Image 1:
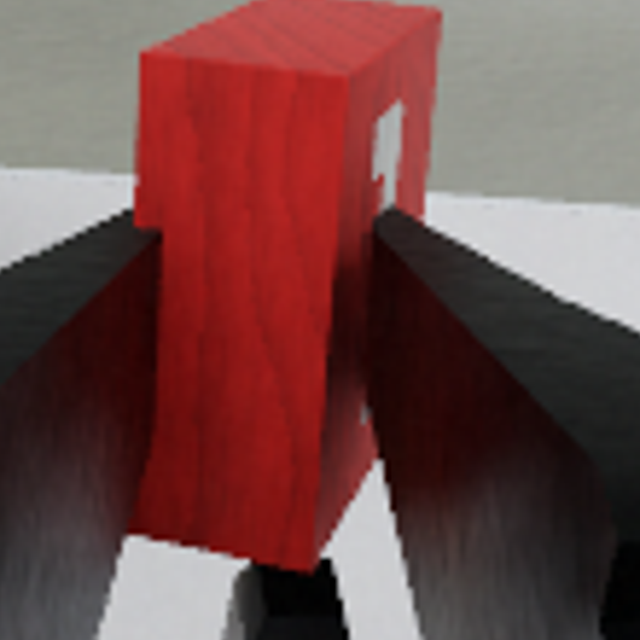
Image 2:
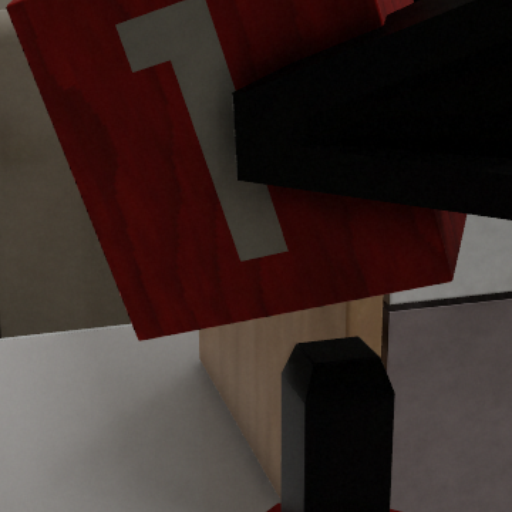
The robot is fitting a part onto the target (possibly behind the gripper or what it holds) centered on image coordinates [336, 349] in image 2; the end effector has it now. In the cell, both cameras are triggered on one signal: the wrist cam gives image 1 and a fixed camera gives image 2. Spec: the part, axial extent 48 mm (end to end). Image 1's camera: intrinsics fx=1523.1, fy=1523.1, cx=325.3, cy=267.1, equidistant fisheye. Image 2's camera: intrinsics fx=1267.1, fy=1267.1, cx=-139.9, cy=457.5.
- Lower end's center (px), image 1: (278, 469)
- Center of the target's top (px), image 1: (301, 584)
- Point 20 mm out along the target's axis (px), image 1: (333, 455)
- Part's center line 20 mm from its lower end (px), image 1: (289, 295)
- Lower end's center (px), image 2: (298, 279)
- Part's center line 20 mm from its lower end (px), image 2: (252, 141)
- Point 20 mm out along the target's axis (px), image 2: (339, 206)
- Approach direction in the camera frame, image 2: [0.13, 0.90, 0.41]
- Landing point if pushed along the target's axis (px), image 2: (297, 363)
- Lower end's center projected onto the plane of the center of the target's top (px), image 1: (262, 543)

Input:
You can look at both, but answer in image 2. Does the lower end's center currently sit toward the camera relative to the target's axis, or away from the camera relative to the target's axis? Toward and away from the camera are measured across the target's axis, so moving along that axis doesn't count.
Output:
Toward

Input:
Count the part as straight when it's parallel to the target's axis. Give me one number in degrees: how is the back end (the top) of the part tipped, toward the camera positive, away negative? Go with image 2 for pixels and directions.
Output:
+8°

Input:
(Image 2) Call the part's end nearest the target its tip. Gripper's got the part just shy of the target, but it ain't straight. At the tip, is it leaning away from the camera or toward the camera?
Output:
Away

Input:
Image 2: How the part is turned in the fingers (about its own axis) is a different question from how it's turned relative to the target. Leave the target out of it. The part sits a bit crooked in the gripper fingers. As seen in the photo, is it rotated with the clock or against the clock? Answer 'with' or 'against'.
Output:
with

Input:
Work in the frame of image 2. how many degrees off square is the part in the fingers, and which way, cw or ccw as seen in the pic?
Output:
17° cw

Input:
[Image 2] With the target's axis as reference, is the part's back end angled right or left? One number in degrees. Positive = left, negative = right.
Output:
+16

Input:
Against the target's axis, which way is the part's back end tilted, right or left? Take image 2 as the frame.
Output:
Left

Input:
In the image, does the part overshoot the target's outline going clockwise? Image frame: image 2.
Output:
Yes.

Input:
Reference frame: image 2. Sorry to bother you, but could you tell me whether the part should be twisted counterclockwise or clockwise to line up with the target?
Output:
Counterclockwise

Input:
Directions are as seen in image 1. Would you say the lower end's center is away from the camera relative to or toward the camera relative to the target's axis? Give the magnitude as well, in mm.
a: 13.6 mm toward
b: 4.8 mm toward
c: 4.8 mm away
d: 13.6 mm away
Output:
c

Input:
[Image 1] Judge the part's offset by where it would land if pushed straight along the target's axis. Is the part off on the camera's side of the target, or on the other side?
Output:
the other side

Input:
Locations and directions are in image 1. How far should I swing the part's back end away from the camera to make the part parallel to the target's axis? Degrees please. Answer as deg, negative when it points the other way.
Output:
-16

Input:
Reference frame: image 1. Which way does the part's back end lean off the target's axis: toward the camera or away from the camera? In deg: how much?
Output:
Away, 16°
